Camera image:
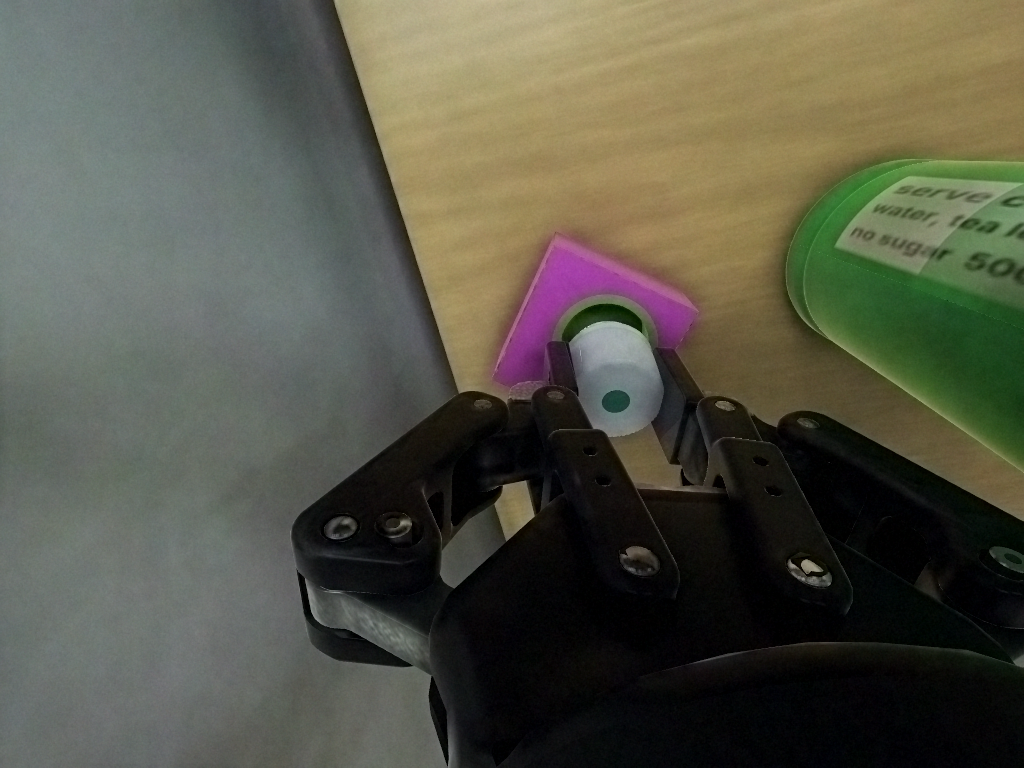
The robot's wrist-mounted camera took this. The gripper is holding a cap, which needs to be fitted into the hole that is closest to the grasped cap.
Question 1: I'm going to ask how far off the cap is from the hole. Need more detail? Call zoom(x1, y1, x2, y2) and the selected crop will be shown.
zoom(530, 280, 700, 450)
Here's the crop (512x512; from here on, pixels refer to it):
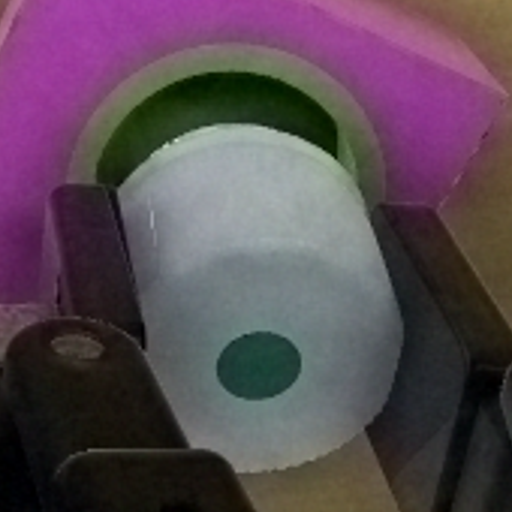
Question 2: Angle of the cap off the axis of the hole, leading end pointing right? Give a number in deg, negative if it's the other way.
-1
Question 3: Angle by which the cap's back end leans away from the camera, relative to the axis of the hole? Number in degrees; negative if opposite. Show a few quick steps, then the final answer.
Leading end at [226, 220]
20 mm back along its center line: [247, 317]
If it were straight, that would be at [239, 287]
The difference has a component of 32.8 px farther from the camera
At about 8.62 px/mm, that's 32.8 / 8.62 = 3.8 mm
Its back end leans asin(3.8 / 20) = 11° that way, so its leading end points closer to the camera
=> 11
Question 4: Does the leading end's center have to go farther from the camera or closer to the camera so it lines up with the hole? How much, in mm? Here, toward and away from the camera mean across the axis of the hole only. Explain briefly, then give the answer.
Leading end at [226, 220], hole at [223, 199]
Gap along the axis ≈ 5.7 mm
Pushed straight in, it lands at [222, 203]
Its miss has a component of 4.3 px farther from the camera
Scale that way ≈ 7.78 px/mm
Offset = 4.3 / 7.78 = 0.6 mm
=> closer, 0.6 mm
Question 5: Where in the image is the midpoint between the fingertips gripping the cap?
[231, 271]
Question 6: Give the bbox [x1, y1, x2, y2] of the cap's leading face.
[117, 122, 336, 309]
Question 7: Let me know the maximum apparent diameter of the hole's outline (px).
267 px
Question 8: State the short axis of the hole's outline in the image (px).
244 px
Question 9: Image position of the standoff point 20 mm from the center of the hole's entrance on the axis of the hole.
[236, 261]
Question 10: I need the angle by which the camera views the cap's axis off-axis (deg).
32°
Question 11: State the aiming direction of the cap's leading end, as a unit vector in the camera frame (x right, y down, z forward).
[0.04, -0.57, 0.82]
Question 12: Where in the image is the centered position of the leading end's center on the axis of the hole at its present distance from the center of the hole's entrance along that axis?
[227, 215]
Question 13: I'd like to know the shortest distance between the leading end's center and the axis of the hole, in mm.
0.6 mm
